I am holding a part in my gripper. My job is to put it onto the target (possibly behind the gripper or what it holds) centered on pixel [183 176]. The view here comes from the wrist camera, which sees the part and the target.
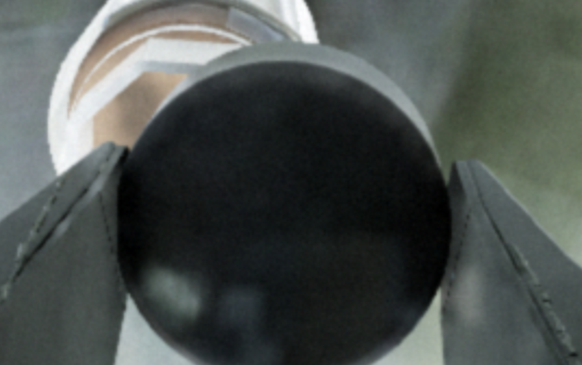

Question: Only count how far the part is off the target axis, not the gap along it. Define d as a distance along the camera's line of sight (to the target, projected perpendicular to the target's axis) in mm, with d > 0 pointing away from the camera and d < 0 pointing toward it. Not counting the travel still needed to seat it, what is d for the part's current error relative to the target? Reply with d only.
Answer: -1
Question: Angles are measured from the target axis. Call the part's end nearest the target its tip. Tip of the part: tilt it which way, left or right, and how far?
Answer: 4° to the left
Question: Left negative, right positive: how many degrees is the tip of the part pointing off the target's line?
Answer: 4°
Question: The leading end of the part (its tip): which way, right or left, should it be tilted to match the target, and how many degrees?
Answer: Left, 4°
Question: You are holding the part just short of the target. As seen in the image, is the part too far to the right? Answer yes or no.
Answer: Yes
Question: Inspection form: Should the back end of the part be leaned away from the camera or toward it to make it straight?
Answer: The back end should be leaned 4° away from the camera.
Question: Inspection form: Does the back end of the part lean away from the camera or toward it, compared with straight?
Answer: The back end leans 4° toward the camera.
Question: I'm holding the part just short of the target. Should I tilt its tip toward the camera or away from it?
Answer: Toward the camera.
